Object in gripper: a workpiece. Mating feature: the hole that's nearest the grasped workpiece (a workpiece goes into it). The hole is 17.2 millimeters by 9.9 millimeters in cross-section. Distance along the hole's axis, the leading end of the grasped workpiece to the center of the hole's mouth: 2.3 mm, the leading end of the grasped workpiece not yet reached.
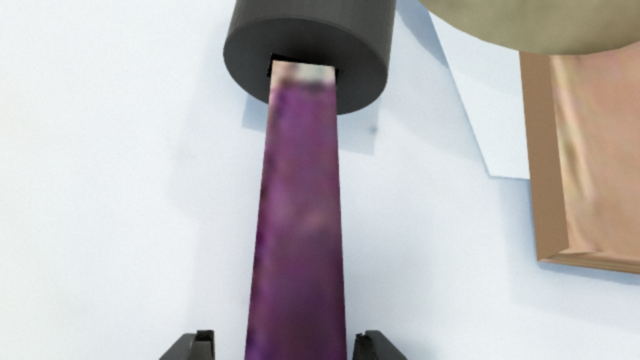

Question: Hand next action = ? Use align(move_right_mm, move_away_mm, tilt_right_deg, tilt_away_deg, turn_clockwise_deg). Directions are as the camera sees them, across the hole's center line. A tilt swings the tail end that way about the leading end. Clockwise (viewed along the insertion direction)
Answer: align(0.3, 3.2, -8, 2, 7)
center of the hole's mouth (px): x=304, y=73
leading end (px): x=303, y=73
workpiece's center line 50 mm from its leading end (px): x=296, y=291
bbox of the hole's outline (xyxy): [266, 52, 344, 92]
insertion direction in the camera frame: [0.15, -0.91, 0.40]
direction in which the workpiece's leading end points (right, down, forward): [0.01, -0.91, 0.41]
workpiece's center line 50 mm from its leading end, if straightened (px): x=261, y=289
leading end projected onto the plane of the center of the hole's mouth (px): x=304, y=65
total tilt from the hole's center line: 8 deg
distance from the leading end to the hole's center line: 3.2 mm
